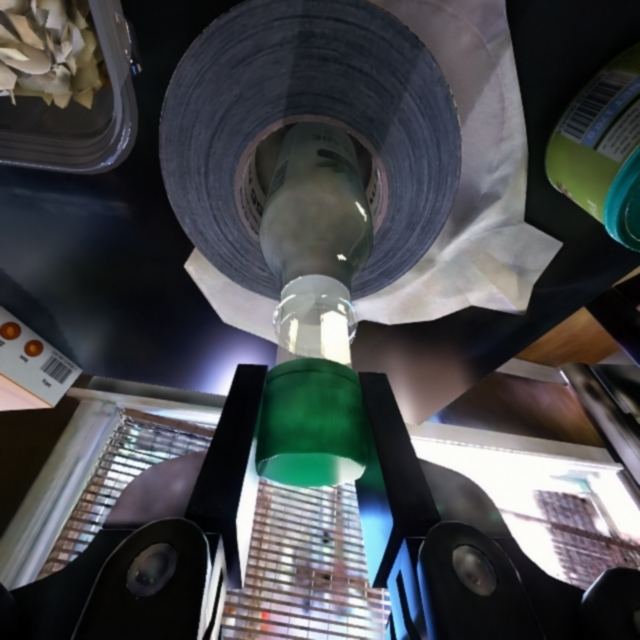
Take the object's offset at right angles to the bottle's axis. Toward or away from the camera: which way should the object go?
Toward the camera
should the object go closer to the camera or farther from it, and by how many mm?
closer to the camera, 0.7 mm
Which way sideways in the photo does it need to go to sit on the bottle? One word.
right
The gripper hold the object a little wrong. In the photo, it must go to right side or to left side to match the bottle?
Right side
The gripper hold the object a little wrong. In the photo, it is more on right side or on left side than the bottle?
Left side
